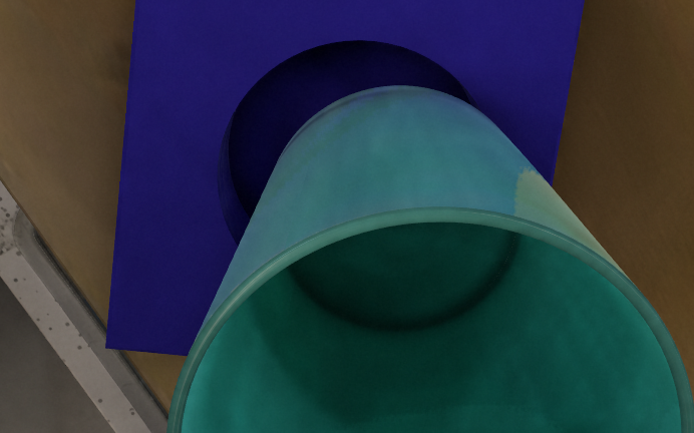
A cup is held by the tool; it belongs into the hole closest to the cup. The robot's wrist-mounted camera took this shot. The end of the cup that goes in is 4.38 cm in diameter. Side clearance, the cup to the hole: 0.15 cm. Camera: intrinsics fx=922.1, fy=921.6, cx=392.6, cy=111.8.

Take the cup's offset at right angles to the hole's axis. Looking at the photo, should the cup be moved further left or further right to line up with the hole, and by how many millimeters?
Further left, 5 mm
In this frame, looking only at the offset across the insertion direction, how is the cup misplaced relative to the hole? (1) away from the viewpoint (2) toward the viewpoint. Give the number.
1
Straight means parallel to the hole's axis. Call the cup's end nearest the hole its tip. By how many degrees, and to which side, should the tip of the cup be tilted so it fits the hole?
2° to the left
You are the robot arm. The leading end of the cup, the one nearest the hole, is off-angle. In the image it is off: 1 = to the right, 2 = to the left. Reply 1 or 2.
1
